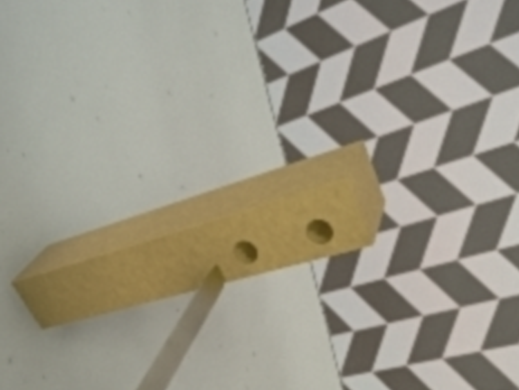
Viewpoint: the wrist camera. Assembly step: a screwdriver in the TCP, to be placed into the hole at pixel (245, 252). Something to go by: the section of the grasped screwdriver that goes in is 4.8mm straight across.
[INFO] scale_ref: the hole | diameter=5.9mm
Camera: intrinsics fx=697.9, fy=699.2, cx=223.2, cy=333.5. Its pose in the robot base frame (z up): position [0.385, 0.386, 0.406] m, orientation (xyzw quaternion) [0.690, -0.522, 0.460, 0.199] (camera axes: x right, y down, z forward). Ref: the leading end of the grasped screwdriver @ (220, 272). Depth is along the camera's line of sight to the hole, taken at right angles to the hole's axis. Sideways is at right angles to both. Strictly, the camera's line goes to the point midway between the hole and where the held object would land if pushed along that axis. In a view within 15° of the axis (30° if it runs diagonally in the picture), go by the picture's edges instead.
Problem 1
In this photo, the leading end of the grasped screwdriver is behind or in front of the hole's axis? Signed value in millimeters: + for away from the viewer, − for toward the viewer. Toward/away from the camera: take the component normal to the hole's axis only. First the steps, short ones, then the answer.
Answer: Leading end at (220, 272), hole at (245, 252)
Gap along the axis ≈ 2.8 mm
Pushed straight in, it lands at (224, 265)
Its miss has a component of 22.0 px away from the viewer
Scale that way ≈ 3.63 px/mm
Offset = 22.0 / 3.63 = 6.1 mm
Answer: +6.1
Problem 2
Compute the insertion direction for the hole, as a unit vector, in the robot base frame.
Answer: [0.86, -0.51, 0.00]
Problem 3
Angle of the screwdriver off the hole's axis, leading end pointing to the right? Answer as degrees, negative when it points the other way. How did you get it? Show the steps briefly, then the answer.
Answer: Leading end at (220, 272)
30 mm back along its center line: (172, 353)
If it were straight, that would be at (173, 352)
The difference has a component of 0.3 px to the left
At about 5.18 px/mm, that's 0.3 / 5.18 = 0.1 mm
Its rear end leans asin(0.1 / 30) = 0° that way
Answer: 0
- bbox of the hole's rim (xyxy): [232, 240, 257, 263]
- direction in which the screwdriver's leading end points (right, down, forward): [0.31, -0.59, 0.75]
